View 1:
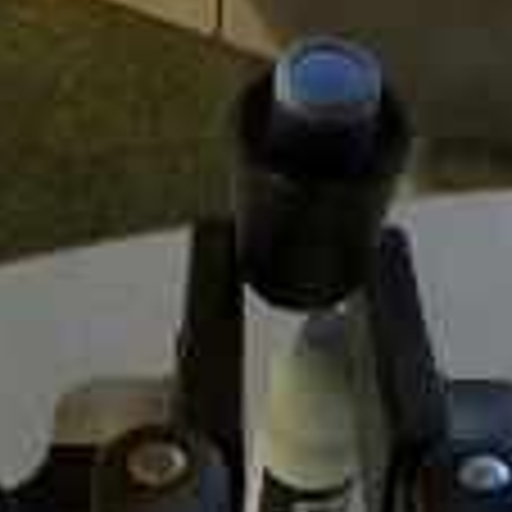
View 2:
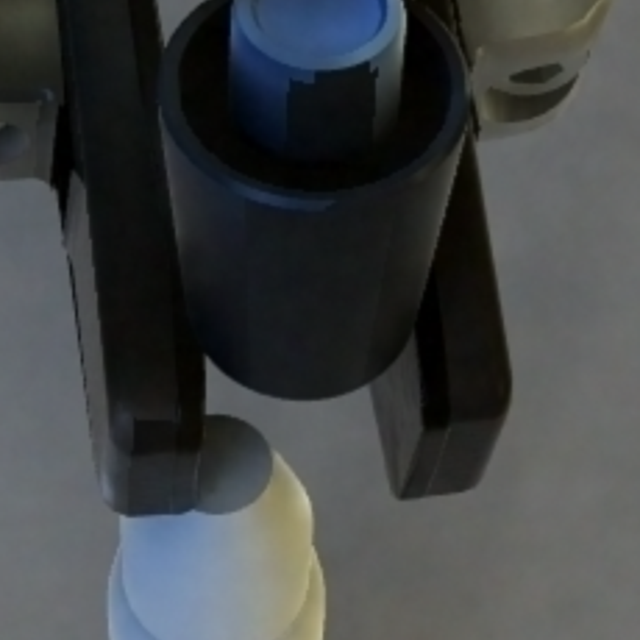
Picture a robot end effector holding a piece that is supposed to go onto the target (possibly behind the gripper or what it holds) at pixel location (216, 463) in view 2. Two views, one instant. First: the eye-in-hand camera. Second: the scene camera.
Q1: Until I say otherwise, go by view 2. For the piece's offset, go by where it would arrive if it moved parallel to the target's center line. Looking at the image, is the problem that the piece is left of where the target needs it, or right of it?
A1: It's right of it.
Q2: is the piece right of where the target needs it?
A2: yes
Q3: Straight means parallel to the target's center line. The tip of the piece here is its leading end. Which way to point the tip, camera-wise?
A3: Away from the camera.
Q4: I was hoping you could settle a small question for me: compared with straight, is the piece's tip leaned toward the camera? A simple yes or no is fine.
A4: Yes
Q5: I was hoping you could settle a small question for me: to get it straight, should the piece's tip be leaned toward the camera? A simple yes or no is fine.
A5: No
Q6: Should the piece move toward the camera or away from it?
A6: toward
